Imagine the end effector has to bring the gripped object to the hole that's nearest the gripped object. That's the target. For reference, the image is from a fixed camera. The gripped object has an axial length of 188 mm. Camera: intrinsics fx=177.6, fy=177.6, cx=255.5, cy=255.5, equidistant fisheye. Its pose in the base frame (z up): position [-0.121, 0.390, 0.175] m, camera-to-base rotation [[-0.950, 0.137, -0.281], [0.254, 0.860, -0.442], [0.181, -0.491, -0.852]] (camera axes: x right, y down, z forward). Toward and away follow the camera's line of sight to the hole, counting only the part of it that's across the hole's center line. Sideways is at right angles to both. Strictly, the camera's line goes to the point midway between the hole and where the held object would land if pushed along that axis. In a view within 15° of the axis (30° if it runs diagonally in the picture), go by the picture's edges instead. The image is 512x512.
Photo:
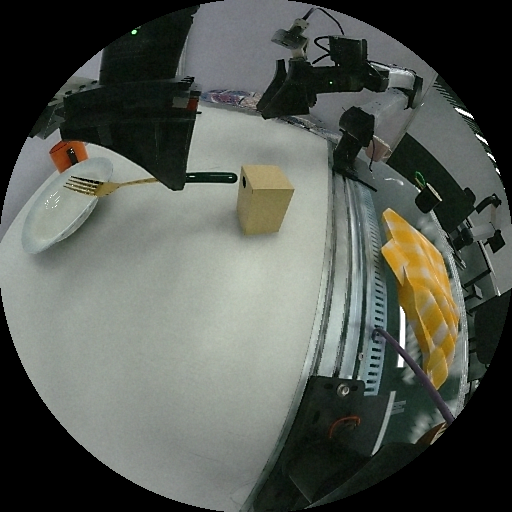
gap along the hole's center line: 8.1 mm
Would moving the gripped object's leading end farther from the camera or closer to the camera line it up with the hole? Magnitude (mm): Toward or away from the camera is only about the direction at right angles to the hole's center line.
Unclear from this view: probably between 0.0 mm and 19.0 mm farther. A closer look or another angle would help.
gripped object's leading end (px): [237, 178]
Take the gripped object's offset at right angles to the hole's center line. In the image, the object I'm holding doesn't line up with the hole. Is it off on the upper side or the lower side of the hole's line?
upper
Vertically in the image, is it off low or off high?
High
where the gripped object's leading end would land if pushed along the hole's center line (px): [244, 178]
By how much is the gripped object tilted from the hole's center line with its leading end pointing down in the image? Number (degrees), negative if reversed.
5
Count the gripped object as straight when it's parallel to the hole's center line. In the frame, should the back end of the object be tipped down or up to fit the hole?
down
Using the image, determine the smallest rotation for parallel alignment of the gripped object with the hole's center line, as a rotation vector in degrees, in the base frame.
[0, 6, 0]
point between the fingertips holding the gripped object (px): [169, 181]
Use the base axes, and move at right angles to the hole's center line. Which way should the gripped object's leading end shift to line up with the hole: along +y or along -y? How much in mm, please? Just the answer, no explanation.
-y, 0.1 mm
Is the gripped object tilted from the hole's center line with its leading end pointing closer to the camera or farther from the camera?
farther
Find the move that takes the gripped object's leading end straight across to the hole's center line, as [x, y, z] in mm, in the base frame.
[0.0, -0.1, -5.8]
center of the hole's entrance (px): [244, 182]
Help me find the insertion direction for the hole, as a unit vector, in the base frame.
[-1.00, 0.00, 0.00]
